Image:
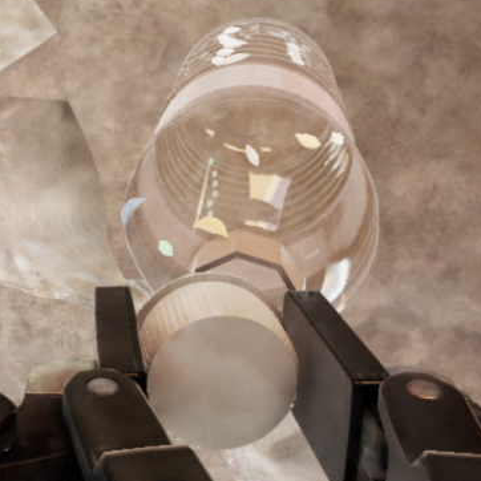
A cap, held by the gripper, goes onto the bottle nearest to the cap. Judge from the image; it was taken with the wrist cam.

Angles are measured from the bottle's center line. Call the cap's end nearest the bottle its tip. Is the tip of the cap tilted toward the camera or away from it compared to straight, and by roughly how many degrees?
Away from the camera, 5°
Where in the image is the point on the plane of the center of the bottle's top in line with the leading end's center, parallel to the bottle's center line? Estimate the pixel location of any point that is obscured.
(211, 313)
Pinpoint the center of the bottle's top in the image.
(242, 305)
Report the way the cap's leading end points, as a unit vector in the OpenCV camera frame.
[0.02, -0.24, 0.97]
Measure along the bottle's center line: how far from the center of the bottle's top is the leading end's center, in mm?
12.4 mm
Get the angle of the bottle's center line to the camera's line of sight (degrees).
28
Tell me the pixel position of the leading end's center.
(207, 343)
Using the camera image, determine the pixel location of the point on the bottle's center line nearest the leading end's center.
(240, 335)
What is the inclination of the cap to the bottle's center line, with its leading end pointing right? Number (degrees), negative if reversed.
-13
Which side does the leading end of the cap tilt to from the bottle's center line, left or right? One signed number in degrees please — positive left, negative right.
13
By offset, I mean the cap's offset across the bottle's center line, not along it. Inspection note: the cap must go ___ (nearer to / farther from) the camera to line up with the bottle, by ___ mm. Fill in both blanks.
Nearer to, 2.9 mm
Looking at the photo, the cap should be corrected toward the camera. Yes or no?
Yes
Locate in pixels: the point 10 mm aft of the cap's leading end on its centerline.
(216, 368)
